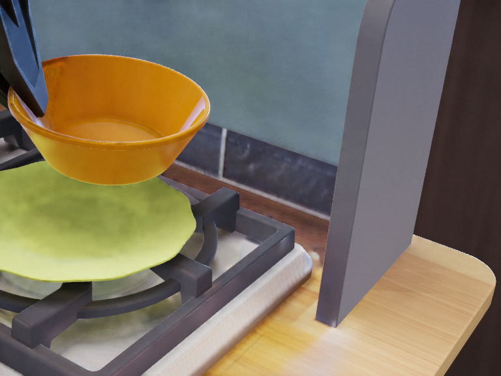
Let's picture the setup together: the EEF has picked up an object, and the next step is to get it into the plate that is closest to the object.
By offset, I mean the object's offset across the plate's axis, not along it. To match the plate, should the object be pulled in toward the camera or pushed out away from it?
Pulled in
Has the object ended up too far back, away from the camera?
Yes
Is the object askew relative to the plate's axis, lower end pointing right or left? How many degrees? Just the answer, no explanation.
2° left
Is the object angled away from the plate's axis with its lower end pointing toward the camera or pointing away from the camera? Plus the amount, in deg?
3° away
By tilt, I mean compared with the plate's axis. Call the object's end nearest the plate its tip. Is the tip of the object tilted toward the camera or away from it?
away
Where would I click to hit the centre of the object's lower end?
[108, 153]
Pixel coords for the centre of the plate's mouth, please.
[83, 212]
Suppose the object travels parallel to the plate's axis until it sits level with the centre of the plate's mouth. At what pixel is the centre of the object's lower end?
[108, 197]
